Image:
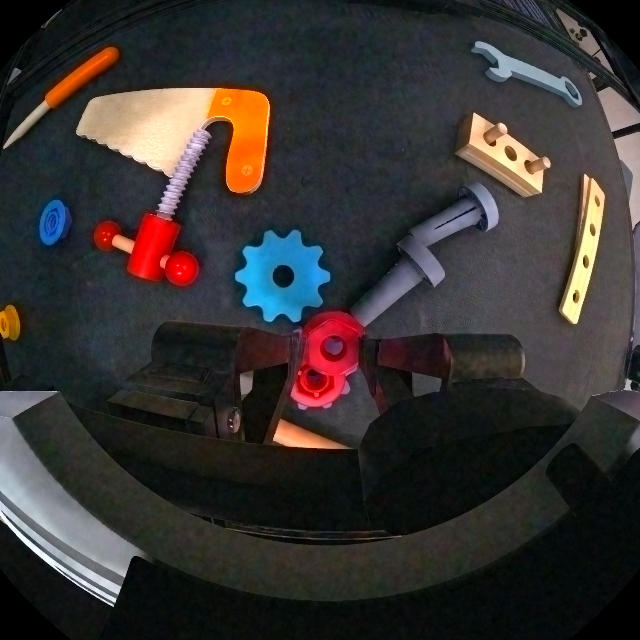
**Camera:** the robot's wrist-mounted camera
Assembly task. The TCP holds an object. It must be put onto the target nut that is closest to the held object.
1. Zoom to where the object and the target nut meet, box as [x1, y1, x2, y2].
[200, 200, 410, 410]
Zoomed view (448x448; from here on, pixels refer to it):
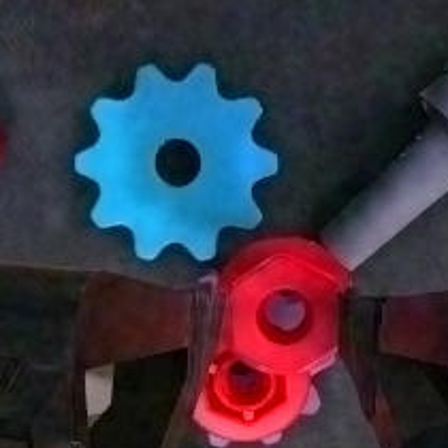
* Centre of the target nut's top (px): [245, 383]
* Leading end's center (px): [284, 306]
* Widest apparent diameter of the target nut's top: 134 px
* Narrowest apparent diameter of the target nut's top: 123 px
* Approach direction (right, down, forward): [-0.07, -0.16, 0.98]
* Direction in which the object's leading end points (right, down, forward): [0.04, -0.10, 0.99]
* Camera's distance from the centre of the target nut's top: 15.5 cm
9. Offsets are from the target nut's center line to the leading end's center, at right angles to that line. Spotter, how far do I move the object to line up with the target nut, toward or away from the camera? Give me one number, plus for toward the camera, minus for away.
-18.7 mm
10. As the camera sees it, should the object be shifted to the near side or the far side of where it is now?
the far side
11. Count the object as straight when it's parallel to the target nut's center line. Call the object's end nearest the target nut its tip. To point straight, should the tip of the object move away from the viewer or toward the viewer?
toward
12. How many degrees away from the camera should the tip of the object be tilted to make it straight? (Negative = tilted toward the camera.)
-4.9°
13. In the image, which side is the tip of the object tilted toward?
Right
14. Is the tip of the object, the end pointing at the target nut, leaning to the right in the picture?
Yes
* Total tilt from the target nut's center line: 7.0°
